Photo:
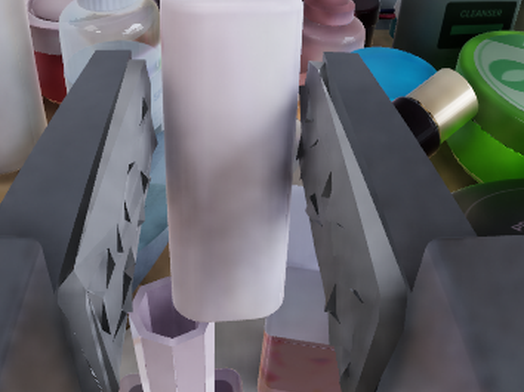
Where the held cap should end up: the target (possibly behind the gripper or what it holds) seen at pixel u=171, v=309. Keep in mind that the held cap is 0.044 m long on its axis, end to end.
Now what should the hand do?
Tilt the held cap's top 12.5° closer to the camera, pivoting on its bottom. Move the held cap 8.7 mm left and 2.3 mm farther from the camera. Then push it straight on.
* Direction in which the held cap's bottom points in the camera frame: [-0.02, 0.89, 0.45]
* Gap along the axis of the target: 9.1 mm
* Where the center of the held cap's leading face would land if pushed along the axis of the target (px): (224, 319)
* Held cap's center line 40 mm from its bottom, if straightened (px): (233, 45)
